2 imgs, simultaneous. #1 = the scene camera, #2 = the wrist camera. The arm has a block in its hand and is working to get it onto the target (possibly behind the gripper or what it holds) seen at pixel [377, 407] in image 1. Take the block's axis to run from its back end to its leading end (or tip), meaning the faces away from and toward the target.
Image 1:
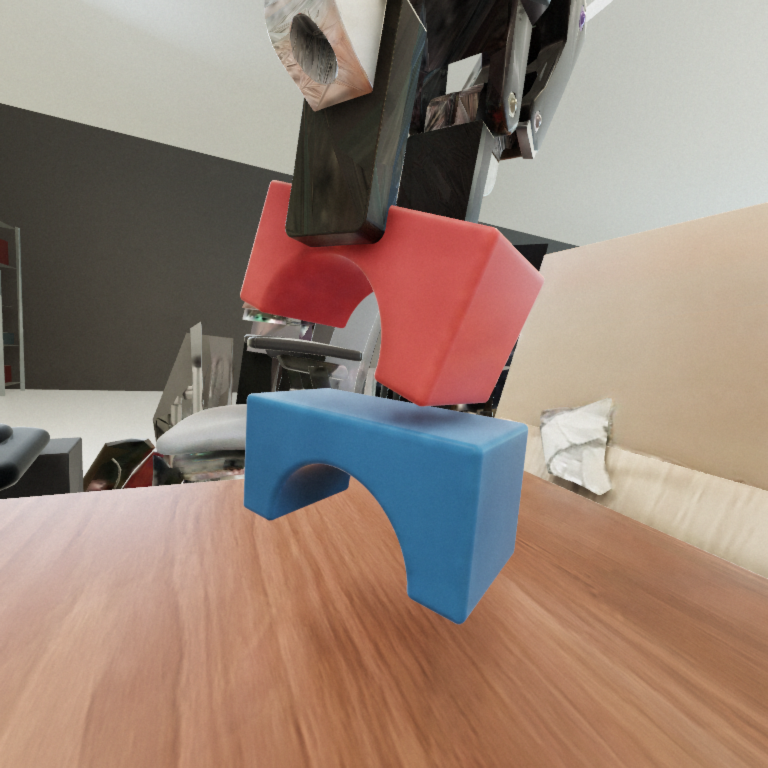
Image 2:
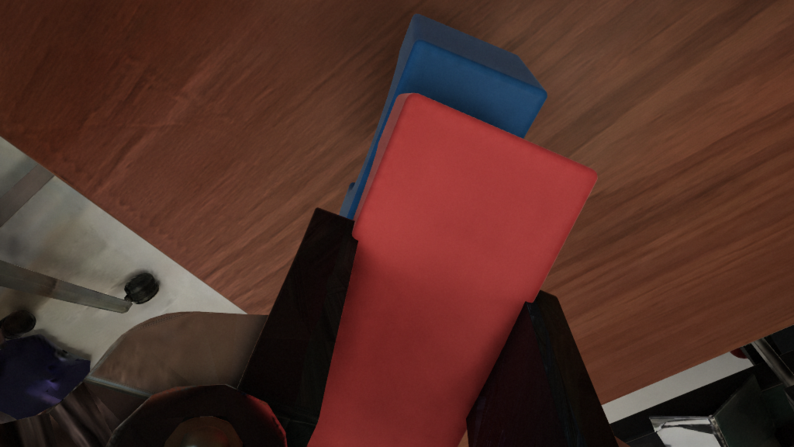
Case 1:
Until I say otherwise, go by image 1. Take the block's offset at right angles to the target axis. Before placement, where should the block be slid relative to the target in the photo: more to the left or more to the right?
It should be slid more to the right.
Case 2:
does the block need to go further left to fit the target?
no
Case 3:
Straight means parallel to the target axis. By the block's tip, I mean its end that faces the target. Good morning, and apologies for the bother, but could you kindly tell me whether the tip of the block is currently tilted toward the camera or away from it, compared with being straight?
Away
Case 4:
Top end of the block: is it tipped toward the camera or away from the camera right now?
toward
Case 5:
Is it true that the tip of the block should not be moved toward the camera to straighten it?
No
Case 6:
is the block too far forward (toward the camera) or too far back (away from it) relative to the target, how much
too far back, 5.6 mm
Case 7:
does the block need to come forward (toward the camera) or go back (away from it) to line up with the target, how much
forward, 5.6 mm
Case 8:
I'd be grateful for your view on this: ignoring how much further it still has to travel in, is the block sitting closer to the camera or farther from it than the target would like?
farther
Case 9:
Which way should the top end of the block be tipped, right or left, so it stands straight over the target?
It should be tipped left.
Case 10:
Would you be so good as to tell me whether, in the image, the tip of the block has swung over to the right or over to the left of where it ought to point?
It has swung 16° over to the left.
